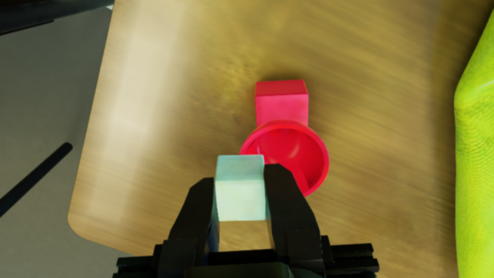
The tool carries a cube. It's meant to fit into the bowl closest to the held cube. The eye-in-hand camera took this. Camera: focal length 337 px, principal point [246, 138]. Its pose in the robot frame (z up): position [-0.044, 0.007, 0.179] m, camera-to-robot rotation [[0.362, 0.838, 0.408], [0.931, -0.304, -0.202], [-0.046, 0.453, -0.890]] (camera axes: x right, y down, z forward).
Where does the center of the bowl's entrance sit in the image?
[283, 165]

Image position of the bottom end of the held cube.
[241, 173]

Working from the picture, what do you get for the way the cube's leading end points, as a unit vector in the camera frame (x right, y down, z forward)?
[-0.01, -0.46, 0.89]

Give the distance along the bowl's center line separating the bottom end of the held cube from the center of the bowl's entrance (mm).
2 mm

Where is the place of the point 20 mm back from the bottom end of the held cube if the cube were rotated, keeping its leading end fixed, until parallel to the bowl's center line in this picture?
[238, 197]

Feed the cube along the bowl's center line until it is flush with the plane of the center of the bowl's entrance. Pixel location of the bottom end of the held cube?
[241, 171]

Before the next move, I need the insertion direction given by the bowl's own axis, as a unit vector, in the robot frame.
[0.00, 0.00, -1.00]

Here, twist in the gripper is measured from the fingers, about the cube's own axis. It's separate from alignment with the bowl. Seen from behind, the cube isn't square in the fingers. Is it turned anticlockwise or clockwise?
clockwise

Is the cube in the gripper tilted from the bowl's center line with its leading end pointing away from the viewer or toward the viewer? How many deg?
Toward, 1 degree

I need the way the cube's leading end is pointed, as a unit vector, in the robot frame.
[-0.03, -0.05, -1.00]

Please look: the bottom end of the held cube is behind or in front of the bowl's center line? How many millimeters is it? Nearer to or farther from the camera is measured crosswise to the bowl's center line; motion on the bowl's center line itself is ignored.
Behind, 4 mm

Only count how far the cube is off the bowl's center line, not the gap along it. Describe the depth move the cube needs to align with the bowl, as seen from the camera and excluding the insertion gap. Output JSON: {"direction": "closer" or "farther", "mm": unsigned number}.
{"direction": "closer", "mm": 4}

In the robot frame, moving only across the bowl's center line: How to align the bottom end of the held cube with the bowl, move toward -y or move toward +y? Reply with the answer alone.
+y

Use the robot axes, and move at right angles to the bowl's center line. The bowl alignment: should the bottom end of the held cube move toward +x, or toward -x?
+x

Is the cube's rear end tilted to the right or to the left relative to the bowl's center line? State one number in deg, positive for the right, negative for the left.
3

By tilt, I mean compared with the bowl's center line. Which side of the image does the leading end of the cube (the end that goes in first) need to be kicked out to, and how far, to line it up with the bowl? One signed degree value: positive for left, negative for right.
-3°

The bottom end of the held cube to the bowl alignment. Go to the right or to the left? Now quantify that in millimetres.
Right, 22 mm

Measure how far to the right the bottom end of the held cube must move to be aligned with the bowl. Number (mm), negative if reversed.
22

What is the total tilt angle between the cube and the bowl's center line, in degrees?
3 degrees
